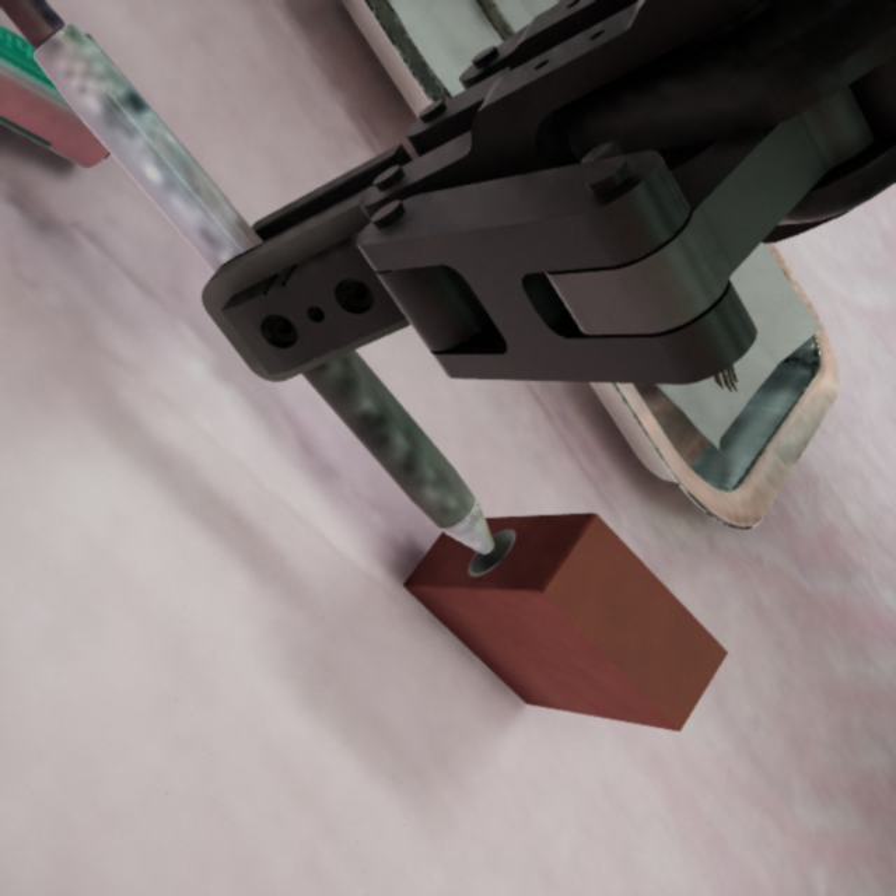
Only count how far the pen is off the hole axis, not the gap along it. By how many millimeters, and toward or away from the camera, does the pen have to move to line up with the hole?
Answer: 6.1 mm away from the camera.

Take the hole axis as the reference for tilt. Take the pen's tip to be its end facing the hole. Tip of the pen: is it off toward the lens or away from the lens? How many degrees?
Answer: Away from the lens, 2.0°

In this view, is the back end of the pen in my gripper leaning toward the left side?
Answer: No

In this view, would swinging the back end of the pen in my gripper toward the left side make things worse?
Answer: No

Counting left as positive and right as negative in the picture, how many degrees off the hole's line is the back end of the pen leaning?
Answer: -4.0°
